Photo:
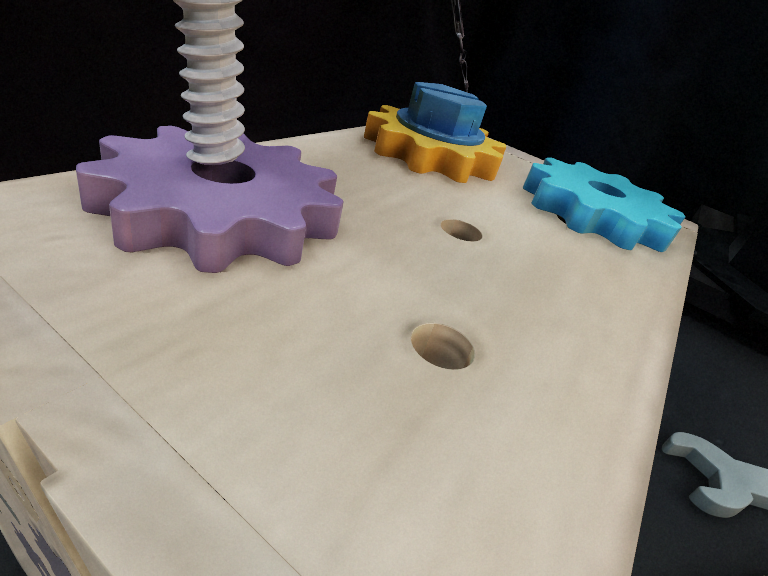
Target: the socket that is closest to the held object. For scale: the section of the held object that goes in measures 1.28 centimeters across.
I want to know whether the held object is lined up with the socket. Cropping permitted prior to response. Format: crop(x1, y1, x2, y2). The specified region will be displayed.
crop(130, 0, 390, 260)
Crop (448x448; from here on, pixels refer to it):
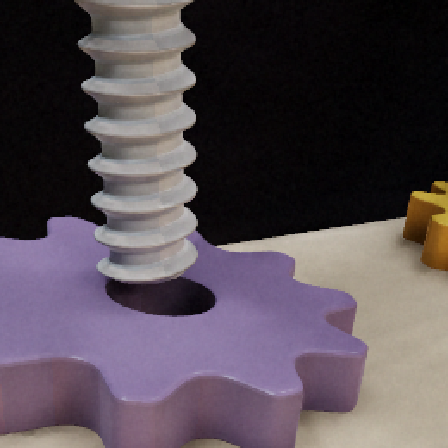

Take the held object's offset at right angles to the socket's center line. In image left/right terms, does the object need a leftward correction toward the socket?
No

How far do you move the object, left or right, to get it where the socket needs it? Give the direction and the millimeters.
2.2 mm right

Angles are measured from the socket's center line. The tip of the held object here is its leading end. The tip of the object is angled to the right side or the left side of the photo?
It is angled to the right side.

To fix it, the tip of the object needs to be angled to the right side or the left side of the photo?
It needs to be angled to the left side.

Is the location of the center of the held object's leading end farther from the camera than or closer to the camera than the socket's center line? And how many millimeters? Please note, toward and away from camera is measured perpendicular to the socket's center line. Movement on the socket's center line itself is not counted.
0.9 mm farther

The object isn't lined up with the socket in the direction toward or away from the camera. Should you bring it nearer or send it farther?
Nearer

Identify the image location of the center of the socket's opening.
(162, 292)

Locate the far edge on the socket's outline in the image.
(162, 272)

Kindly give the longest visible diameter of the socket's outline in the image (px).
111

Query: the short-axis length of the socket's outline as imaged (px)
42

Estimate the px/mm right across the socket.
8.4

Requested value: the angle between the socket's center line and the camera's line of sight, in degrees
66.7

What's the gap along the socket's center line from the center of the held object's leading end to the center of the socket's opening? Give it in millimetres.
2.0 mm

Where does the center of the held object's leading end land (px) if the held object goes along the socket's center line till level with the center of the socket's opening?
(143, 287)

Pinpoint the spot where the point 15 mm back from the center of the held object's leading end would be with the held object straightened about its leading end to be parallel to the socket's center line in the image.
(146, 147)

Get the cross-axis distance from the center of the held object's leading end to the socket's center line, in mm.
2.4
